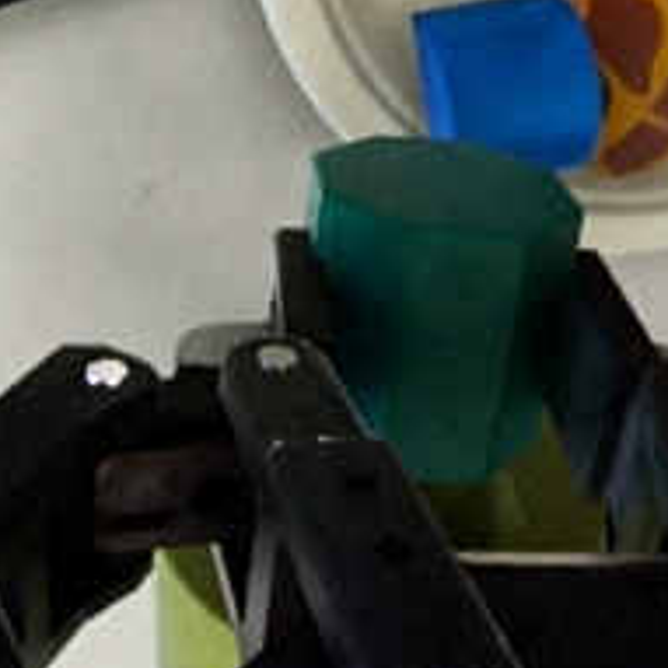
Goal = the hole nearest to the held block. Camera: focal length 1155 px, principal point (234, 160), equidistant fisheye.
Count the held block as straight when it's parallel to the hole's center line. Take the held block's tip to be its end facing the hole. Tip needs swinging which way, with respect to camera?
Away from the camera.

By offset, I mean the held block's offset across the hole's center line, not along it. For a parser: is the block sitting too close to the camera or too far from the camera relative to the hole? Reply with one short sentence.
It is too close to the camera.

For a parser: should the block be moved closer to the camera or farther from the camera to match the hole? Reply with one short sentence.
It should be moved farther from the camera.

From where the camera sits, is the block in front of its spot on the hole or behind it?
in front

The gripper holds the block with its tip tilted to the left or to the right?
The tip is tilted to the left.

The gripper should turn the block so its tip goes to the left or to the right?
So the tip goes to the right.

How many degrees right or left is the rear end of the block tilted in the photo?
2° right.
